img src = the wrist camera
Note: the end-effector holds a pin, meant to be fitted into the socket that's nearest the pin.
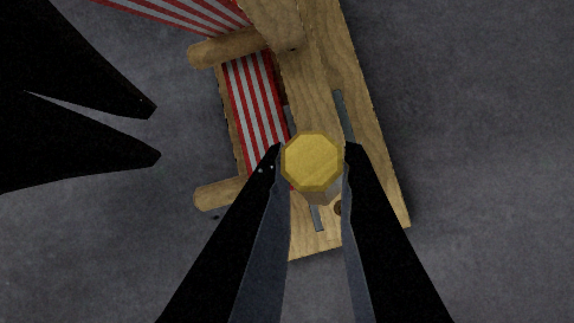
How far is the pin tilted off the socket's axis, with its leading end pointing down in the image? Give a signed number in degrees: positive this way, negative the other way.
1

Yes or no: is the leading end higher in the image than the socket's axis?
Yes

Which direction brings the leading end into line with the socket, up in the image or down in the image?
Down

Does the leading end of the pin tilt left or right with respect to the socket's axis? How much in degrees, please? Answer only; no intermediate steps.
Left, 4 degrees

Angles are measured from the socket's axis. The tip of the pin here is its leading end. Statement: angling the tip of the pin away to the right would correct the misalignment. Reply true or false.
true

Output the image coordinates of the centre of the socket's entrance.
x=341, y=207

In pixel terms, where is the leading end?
x=324, y=198

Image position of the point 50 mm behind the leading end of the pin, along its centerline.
x=318, y=179

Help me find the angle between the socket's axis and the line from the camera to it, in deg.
4 degrees

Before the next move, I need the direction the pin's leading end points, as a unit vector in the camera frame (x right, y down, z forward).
[0.05, 0.20, 0.98]

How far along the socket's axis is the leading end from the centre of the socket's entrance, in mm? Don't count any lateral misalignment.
Unclear from nearly end-on: about 16 to 35 mm. A side view would help.

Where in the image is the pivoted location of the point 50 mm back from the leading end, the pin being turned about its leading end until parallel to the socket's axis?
x=305, y=183

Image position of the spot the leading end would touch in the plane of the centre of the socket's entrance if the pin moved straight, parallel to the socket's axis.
x=330, y=203
